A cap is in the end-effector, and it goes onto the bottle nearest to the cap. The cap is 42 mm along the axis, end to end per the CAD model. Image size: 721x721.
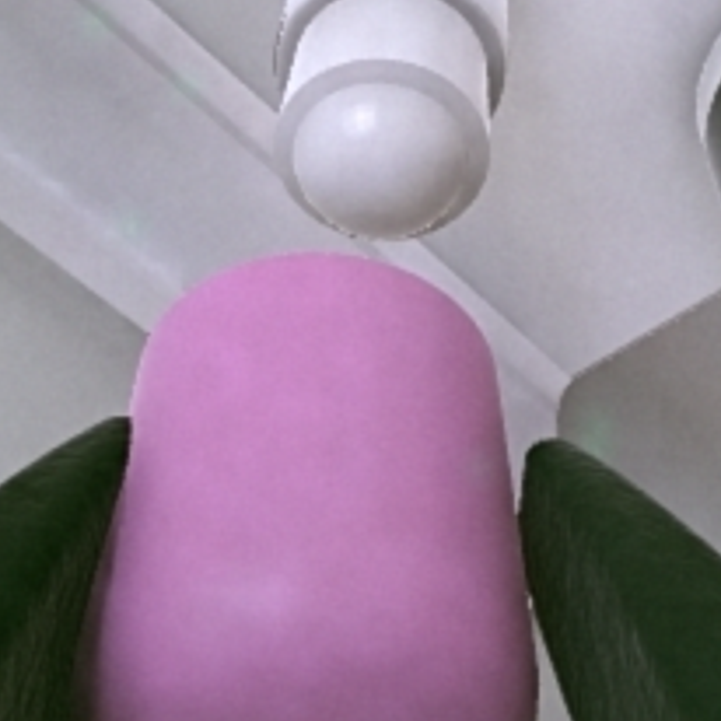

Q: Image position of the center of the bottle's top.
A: [375, 201]
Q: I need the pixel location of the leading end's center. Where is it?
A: [318, 392]
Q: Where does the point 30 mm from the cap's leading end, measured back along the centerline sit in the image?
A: [306, 663]
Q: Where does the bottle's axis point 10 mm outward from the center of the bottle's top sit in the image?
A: [370, 248]
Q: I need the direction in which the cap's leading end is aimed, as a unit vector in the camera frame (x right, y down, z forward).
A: [0.00, -0.53, 0.85]
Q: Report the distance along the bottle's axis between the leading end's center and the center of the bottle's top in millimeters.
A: 36.4 mm
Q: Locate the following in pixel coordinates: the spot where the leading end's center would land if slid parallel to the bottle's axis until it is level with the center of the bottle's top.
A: [348, 190]
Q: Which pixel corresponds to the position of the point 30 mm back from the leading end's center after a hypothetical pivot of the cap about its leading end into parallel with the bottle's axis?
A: [277, 664]
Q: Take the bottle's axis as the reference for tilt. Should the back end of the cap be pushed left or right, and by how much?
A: Left, 4.5°
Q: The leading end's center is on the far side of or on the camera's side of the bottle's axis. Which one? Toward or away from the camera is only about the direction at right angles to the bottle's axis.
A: Camera's side
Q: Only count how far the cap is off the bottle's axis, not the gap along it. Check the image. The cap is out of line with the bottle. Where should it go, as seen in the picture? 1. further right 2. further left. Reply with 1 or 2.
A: 1
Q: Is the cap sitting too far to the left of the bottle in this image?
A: Yes
